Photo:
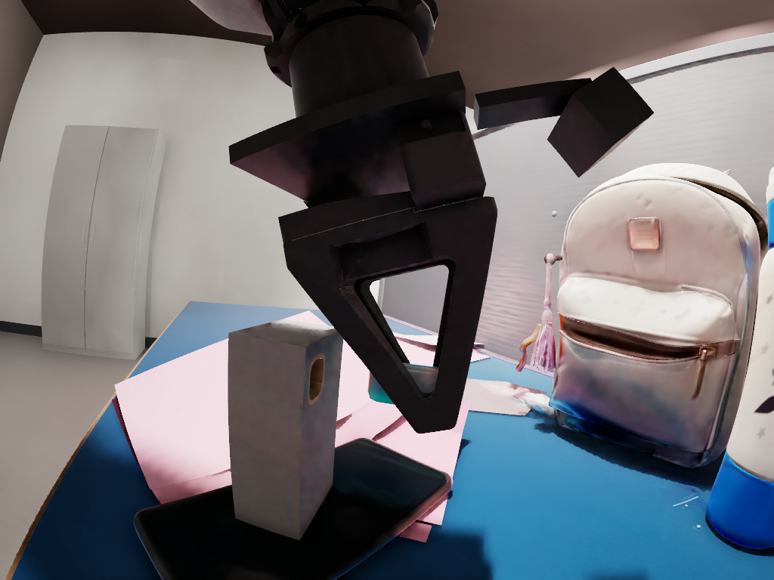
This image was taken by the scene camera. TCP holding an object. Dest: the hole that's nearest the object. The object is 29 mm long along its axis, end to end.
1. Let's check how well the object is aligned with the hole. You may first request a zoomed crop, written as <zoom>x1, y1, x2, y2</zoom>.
<zoom>280, 260, 490, 470</zoom>
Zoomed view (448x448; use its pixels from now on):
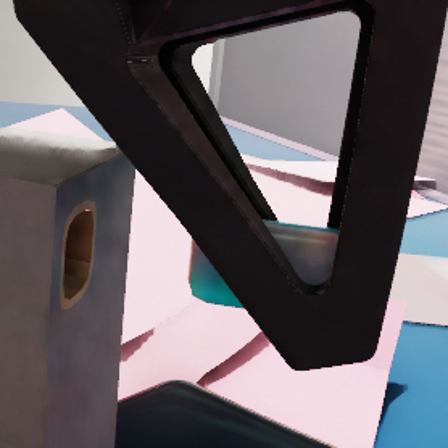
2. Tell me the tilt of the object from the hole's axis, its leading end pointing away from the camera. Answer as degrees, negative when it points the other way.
3
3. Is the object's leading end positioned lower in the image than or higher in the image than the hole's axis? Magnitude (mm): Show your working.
Leading end at [193, 254], hole at [78, 253]
Gap along the axis ≈ 21.7 mm
Pushed straight in, it lands at [79, 235]
Its miss has a component of 18.2 px up in the image
Scale that way ≈ 5.33 px/mm
Offset = 18.2 / 5.33 = 3.4 mm
=> higher, 3.4 mm
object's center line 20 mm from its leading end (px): [304, 270]
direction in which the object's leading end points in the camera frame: [-0.97, -0.10, 0.20]
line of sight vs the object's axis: 77°
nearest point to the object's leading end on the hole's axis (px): [191, 273]
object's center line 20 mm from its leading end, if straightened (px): [304, 270]
